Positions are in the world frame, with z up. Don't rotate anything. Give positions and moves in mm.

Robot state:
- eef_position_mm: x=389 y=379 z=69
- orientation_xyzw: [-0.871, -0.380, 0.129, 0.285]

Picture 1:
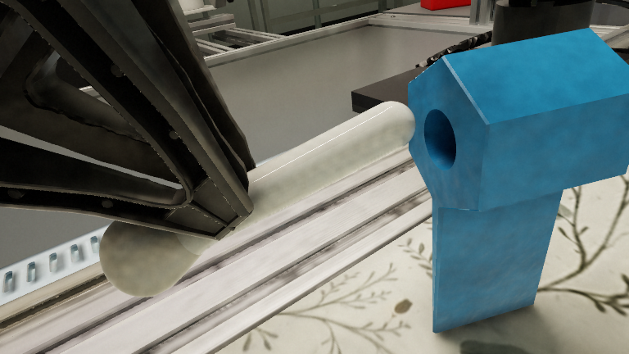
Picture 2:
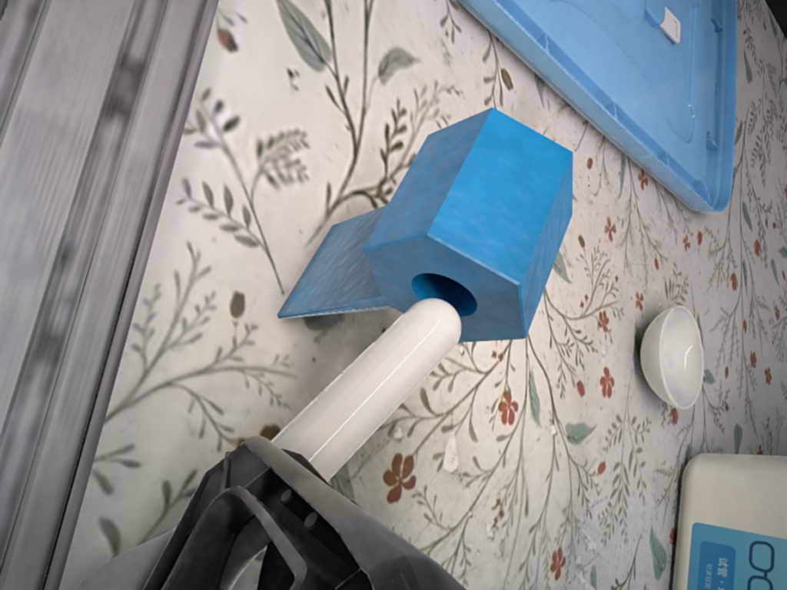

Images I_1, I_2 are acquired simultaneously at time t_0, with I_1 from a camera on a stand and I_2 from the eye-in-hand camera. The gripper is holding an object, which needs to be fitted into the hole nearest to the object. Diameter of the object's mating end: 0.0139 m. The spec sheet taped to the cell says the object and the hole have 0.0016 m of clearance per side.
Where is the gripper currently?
x=389 y=379 z=69

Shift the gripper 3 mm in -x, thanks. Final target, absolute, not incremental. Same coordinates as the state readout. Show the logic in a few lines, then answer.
Now at x=389 y=379 z=69
Move by x=-3 y=0 z=0
x: 389 - 3 = 386
y: 379 + 0 = 379
z: 69 + 0 = 69
Answer: x=386 y=379 z=69
